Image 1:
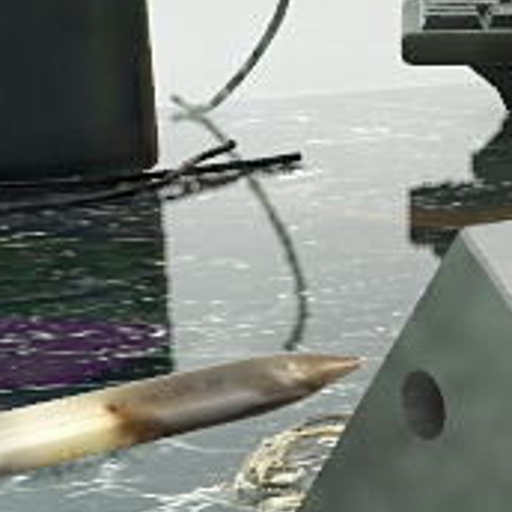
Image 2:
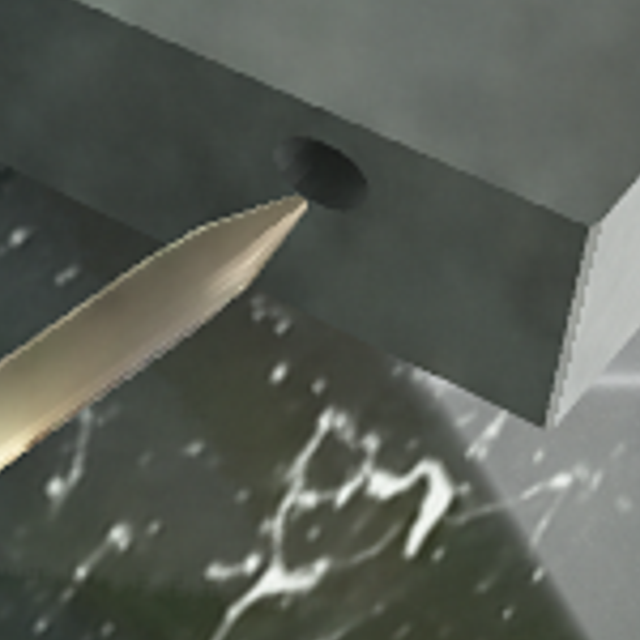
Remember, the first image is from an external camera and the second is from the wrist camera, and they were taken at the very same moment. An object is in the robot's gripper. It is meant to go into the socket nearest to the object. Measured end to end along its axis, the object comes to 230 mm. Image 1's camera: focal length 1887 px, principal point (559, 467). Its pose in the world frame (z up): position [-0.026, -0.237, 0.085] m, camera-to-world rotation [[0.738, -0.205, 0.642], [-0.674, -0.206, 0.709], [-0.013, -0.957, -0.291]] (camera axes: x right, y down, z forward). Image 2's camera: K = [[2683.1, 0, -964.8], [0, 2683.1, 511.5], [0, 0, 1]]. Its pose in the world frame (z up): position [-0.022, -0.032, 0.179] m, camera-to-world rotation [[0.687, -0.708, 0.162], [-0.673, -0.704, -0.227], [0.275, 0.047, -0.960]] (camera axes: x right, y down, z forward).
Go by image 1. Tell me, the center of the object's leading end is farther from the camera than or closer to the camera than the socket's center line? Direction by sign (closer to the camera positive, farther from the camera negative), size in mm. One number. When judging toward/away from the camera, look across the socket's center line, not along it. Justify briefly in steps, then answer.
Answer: Image 1: leading end at (358, 362), socket at (423, 405)
Image 2: leading end at (300, 202), socket at (321, 174)
Let g be the gap along the axis, d the offset away from image 1's camera, and s the offset downward in image 1
s ≈ -4.9 mm
In image 1 it looks 4.7 mm out along the axis: 0.8 g + 0.59 d + 0.01 s = 4.7
In image 2 it looks 0.2 mm across the axis (right is positive): -0.98 d - 0.2 s = 0.2
Solving: g = 5.3 mm, d = 0.8 mm
So: -0.8

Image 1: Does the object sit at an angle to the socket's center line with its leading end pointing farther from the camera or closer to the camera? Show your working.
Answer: If it were straight, the object would be seen about 55° from end-on
It's seen about 67° from end-on
Its tail end leans 67 - 55 = 12° farther from the camera, so its leading end points closer to the camera
So: Closer

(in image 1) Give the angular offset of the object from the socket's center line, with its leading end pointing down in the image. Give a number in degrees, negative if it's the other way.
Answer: 0

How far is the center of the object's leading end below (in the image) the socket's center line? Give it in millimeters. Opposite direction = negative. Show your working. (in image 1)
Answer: Leading end at (358, 362), socket at (423, 405)
Gap along the axis ≈ 5.3 mm
Pushed straight in, it lands at (405, 352)
Its miss has a component of 55.4 px up in the image
Scale that way ≈ 11.22 px/mm
Offset = 55.4 / 11.22 = 4.9 mm
So: -4.9
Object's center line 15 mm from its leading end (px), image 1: (196, 398)
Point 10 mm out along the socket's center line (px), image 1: (331, 426)
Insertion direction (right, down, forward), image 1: [0.74, -0.21, 0.64]
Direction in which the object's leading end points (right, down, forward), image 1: [0.85, -0.23, 0.47]
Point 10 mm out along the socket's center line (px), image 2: (221, 286)
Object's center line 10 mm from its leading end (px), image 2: (172, 293)
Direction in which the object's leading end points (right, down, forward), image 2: [0.82, -0.55, 0.14]
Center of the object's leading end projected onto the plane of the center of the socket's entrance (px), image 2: (355, 141)

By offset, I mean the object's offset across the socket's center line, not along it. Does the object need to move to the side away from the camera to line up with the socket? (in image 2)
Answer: Yes

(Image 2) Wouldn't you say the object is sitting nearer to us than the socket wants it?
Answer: Yes
